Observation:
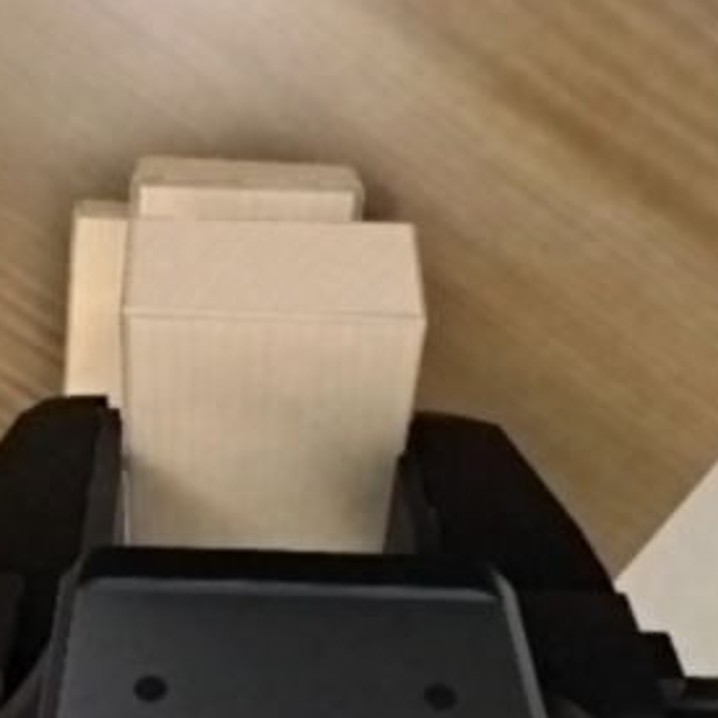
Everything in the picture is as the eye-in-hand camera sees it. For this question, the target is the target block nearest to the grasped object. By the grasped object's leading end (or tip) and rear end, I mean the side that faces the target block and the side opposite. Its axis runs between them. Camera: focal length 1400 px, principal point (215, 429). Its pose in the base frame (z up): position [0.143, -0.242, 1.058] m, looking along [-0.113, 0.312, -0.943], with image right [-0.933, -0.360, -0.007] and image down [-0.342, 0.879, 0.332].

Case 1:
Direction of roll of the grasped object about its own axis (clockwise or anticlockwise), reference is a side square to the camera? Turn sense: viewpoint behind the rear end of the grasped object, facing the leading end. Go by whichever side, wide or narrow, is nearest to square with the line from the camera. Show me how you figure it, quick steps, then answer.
Across its leading end, its midline runs from (135, 418) to (382, 423)
Square to the camera, that would run from (135, 423) to (383, 419)
So it's rolled about 3° clockwise
=> Clockwise

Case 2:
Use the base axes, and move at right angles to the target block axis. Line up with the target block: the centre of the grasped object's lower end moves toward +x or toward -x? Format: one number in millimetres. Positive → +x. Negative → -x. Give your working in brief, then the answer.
Move to the right ≈ -2.7 mm, along [-0.91, -0.40, 0.00]
Move further from the camera ≈ 5.2 mm, along [-0.40, 0.91, 0.00]
x: -2.7 × -0.91 + 5.2 × -0.4 = 0.4 mm
=> 0.4

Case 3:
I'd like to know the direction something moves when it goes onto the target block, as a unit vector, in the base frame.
[0.00, 0.00, -1.00]

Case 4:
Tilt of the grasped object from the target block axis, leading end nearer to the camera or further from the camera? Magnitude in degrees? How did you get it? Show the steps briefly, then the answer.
Leading end at (258, 421)
10 mm back along its center line: (260, 486)
If it were straight, that would be at (260, 450)
The difference has a component of 39.1 px further from the camera
At about 8.41 px/mm, that's 39.1 / 8.41 = 4.6 mm
Its rear end leans asin(4.6 / 10) = 27° that way, so its leading end points nearer to the camera
=> Nearer, 27°

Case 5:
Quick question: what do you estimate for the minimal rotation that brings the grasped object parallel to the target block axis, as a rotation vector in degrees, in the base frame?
[26, 10, 0]

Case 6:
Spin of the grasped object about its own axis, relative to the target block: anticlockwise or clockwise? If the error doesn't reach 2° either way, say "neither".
neither

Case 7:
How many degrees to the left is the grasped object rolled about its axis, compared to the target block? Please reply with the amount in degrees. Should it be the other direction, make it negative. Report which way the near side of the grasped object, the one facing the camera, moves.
1

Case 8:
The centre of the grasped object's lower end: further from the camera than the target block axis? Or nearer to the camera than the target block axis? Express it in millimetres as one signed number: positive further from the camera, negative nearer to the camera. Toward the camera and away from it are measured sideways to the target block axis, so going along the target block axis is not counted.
-5.2

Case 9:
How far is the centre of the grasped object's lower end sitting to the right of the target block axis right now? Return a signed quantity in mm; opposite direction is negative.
2.7

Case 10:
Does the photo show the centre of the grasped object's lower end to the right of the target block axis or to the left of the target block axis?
Right
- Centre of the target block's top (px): (236, 409)
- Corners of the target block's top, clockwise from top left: (129, 172), (366, 182), (332, 621), (120, 613)
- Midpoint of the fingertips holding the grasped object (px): (254, 474)
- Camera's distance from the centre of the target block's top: 18.4 cm
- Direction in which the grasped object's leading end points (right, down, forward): [0.01, -0.73, 0.68]
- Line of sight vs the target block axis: 19°
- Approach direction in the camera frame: [0.01, -0.33, 0.94]
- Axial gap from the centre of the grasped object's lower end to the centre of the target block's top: 20.0 mm
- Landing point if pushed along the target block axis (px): (255, 370)
